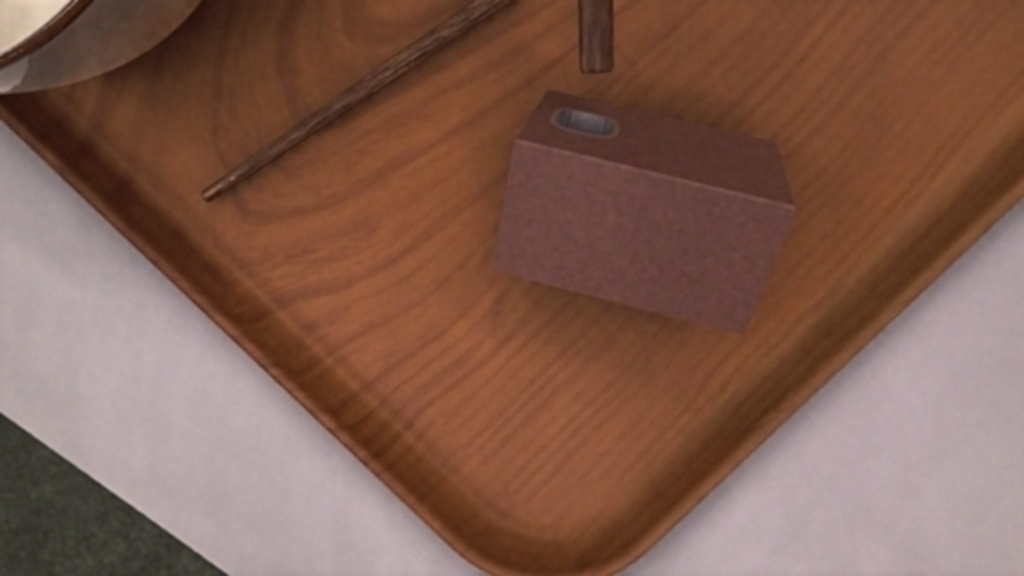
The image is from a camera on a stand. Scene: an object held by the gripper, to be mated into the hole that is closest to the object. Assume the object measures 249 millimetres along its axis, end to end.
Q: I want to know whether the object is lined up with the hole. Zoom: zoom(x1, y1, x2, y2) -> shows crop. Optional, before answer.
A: zoom(440, 0, 690, 250)
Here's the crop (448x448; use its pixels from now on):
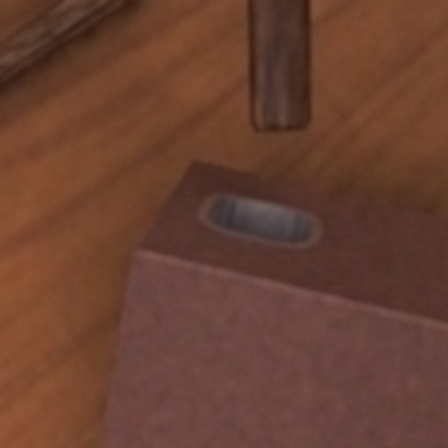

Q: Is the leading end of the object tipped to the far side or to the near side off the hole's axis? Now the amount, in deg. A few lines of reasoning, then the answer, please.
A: If it were straight, the object would be seen about 75° from end-on
It's seen about 91° from end-on
Its back end leans 91 - 75 = 16° to the far side, so its leading end points to the near side
=> near side, 16 degrees

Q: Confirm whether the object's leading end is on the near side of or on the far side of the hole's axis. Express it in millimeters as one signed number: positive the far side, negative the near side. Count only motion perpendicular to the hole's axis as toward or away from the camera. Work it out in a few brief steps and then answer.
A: Leading end at (281, 131), hole at (260, 219)
Gap along the axis ≈ 11.0 mm
Pushed straight in, it lands at (257, 233)
Its miss has a component of 14.1 px to the near side
Scale that way ≈ 3.17 px/mm
Offset = 14.1 / 3.17 = 4.4 mm
=> -4.4

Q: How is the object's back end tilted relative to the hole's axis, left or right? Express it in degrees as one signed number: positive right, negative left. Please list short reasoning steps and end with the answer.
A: Leading end at (281, 131)
10 mm back along its center line: (279, 25)
If it were straight, that would be at (304, 28)
The difference has a component of 25.4 px left
At about 10.24 px/mm, that's 25.4 / 10.24 = 2.5 mm
Its back end leans asin(2.5 / 10) = 14° that way, so its leading end points right
=> -14
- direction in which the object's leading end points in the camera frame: [0.05, 0.96, 0.27]
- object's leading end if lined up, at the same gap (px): (283, 119)
